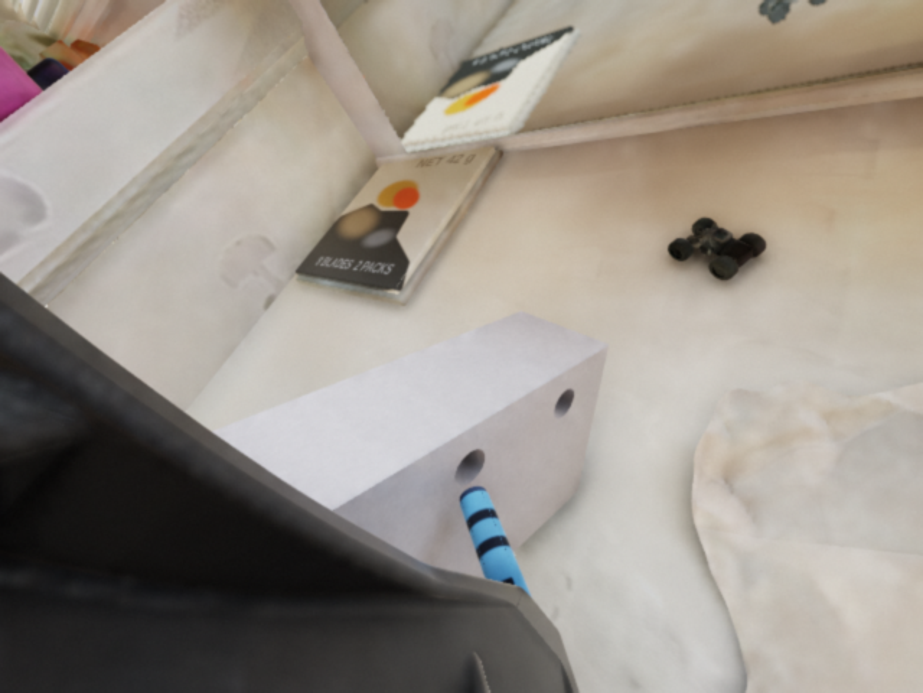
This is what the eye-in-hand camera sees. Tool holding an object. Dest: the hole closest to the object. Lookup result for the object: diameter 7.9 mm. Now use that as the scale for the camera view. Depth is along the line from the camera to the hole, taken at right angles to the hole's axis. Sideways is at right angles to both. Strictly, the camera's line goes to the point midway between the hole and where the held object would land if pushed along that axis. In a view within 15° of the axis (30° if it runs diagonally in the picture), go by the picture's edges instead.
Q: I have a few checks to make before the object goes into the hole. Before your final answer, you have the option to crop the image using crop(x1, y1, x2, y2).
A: crop(360, 410, 590, 640)
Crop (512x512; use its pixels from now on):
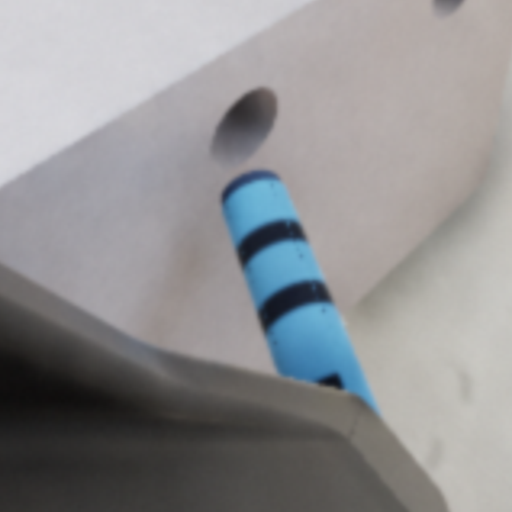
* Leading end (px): (249, 188)
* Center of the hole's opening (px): (245, 128)
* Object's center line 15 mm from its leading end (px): (296, 312)
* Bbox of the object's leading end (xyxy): [219, 167, 278, 208]
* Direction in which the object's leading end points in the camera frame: [-0.30, -0.55, 0.78]
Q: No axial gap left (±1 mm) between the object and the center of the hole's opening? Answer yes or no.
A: No
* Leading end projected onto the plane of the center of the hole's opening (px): (214, 157)
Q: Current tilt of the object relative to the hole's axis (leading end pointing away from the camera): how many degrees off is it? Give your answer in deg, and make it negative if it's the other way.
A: 7
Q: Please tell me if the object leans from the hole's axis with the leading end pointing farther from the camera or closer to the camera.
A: Farther
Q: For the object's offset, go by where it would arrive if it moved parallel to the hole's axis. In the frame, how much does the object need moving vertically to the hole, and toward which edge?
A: 5.0 mm, toward the top edge
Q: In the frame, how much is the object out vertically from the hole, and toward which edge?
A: 5.0 mm, toward the bottom edge
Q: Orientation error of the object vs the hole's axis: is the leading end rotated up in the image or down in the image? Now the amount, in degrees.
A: 24° up
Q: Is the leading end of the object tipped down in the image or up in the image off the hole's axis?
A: Up
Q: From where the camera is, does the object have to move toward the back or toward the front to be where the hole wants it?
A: back
